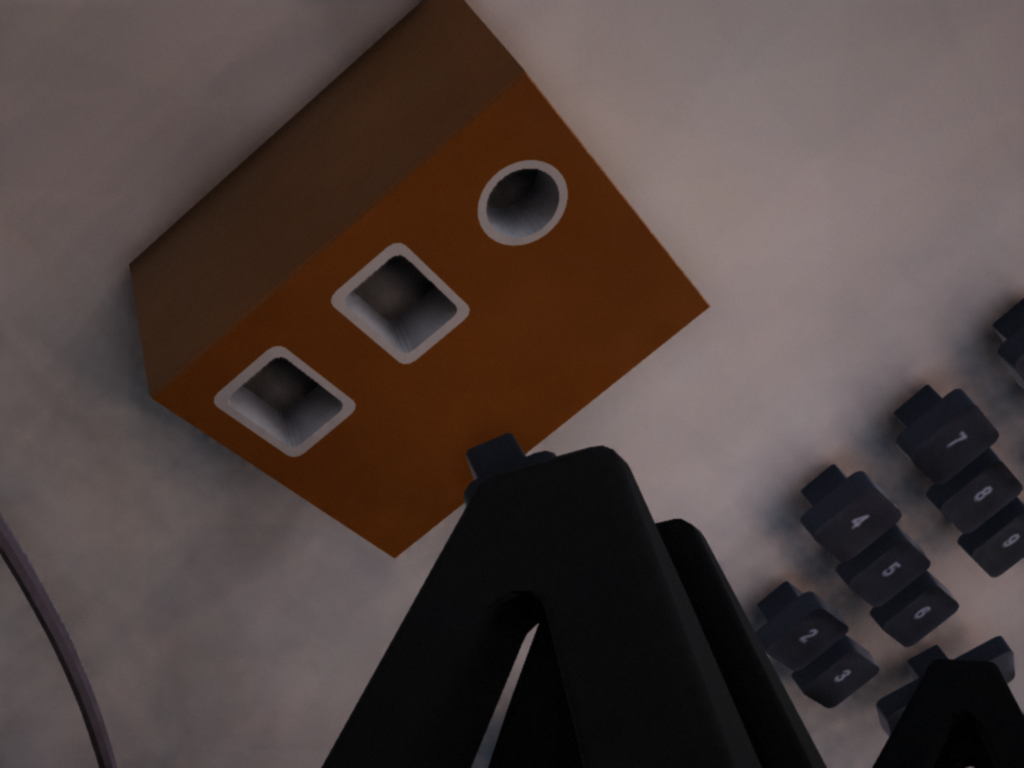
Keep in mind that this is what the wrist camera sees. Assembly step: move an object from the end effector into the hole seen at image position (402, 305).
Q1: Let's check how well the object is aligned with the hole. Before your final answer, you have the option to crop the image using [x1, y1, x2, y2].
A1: [300, 200, 690, 590]
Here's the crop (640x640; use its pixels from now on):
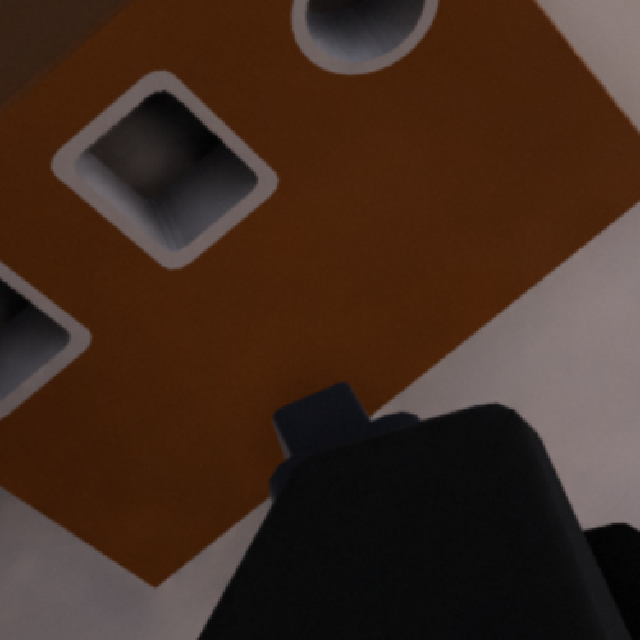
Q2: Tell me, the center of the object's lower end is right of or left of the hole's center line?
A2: Right
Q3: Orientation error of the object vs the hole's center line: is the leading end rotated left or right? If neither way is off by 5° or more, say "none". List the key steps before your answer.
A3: Leading end at (323, 440)
10 mm back along its center line: (380, 545)
If it were straight, that would be at (375, 546)
The difference has a component of 5.3 px right
At about 16.39 px/mm, that's 5.3 / 16.39 = 0.3 mm
Its rear end leans asin(0.3 / 10) = 2° that way, so its leading end points left
Answer: none
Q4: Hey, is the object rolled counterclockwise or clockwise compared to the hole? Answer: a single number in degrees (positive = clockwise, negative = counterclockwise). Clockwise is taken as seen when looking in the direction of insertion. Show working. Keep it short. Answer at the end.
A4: Across its leading end, its midline runs from (284, 457) to (361, 423)
Matched to the hole, that would run from (291, 466) to (355, 413)
So it's rolled about 24° clockwise
Answer: 24
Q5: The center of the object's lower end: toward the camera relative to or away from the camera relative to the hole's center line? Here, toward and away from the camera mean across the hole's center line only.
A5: Away
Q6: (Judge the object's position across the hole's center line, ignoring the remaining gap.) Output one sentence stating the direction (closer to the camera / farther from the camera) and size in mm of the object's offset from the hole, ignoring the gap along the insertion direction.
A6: The object is 9.6 mm farther from the camera.
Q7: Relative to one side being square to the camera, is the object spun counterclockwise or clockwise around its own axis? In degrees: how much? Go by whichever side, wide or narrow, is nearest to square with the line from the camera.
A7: Clockwise, 8°
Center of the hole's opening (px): (167, 173)
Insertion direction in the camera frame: [-0.33, -0.59, 0.74]
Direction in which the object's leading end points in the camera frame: [-0.36, -0.59, 0.73]
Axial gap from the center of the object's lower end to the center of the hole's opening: 20.4 mm
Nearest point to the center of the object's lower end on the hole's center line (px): (253, 353)
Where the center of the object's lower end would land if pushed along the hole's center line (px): (234, 259)
